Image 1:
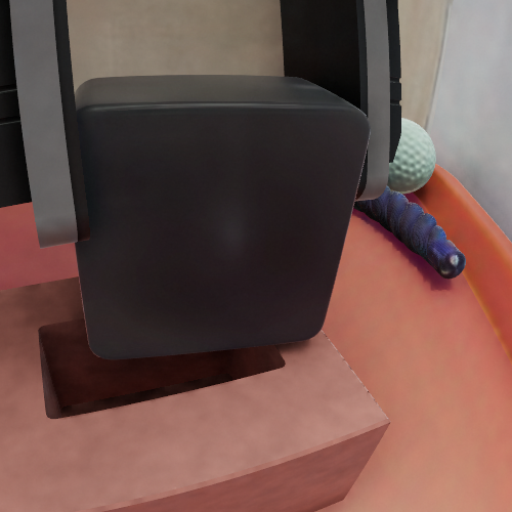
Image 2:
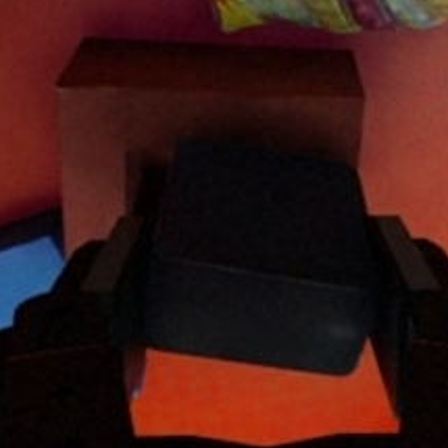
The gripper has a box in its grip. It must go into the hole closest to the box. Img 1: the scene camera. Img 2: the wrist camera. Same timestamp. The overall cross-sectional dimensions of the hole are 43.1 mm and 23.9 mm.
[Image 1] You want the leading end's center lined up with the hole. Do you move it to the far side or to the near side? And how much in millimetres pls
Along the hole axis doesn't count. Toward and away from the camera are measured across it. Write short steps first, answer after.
Image 1: leading end at [200, 312], hole at [156, 347]
Image 2: leading end at [258, 188], hole at [215, 196]
Let g be the gap along the axis, d the offset away from image 1's camera, and s the offset to the right in image 1
s ≈ 8.3 mm
In image 1 it looks 6.3 mm out along the axis: 0.71 g + 0.7 d - 0.05 s = 6.3
In image 2 it looks -2.8 mm out along the axis: 0.55 g - 0.81 d + 0.19 s = -2.8
Solving: g = 2.5 mm, d = 7.1 mm
So: Near side, 7.1 mm
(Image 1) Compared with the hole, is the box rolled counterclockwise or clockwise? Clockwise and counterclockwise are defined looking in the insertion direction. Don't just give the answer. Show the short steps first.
Across its leading end, its midline runs from [95, 321] to [296, 304]
Matched to the hole, that would run from [97, 331] to [291, 295]
So it's rolled about 8° clockwise
So: Clockwise
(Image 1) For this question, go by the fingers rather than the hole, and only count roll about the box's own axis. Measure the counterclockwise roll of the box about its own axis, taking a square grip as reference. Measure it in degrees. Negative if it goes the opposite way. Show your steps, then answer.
Across its leading end, its midline runs from [95, 321] to [296, 304]
Square in the fingers, that would run from [97, 334] to [289, 293]
So it's rolled about 11° clockwise
So: -11
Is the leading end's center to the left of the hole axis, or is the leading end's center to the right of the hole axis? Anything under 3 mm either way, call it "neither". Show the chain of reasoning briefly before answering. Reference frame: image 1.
Leading end at [200, 312], hole at [156, 347]
Gap along the axis ≈ 2.5 mm
Pushed straight in, it lands at [199, 322]
Its miss has a component of 43.6 px right
Scale that way ≈ 5.24 px/mm
Offset = 43.6 / 5.24 = 8.3 mm
So: Right
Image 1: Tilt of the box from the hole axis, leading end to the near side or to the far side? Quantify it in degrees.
0 degrees
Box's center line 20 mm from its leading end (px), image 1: [206, 222]
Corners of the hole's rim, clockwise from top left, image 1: [37, 326], [238, 289], [288, 366], [46, 420]
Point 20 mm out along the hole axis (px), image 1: [152, 256]
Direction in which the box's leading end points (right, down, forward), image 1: [-0.02, 0.79, 0.61]
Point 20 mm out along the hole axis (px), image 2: [209, 248]
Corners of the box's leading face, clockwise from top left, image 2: [180, 132], [354, 161], [331, 240], [165, 215]
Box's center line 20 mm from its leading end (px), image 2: [259, 242]
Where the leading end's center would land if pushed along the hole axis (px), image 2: [258, 183]
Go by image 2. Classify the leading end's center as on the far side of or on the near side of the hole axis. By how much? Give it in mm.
Near side, 4.5 mm
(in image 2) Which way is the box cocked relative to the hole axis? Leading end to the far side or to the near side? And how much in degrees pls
Near side, 1 degree
